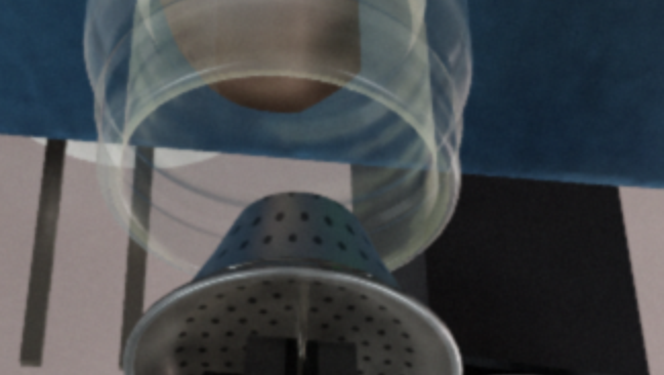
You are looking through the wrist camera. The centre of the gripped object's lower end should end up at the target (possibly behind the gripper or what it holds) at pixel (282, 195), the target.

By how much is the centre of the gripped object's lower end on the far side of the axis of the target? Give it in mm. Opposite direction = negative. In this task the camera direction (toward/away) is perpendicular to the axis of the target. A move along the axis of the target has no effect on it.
0.3
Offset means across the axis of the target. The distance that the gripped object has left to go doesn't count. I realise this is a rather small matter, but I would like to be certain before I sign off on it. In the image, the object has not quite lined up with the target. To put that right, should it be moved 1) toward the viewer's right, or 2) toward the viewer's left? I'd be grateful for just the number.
2
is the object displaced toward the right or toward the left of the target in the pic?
toward the right
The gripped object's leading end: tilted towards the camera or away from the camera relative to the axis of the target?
Away
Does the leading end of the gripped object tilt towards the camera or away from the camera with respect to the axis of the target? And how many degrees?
Away, 7°
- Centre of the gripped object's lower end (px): (299, 239)
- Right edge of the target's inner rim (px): (439, 200)
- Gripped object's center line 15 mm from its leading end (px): (297, 315)
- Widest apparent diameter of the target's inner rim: 321 px
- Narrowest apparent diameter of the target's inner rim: 206 px
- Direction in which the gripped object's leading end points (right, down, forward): [-0.06, -0.84, 0.54]
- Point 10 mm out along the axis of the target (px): (282, 248)
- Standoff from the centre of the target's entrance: 8.2 mm
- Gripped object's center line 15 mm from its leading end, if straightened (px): (299, 323)
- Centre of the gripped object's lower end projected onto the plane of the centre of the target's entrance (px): (298, 197)
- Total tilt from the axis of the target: 7°
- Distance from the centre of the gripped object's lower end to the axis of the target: 2.5 mm
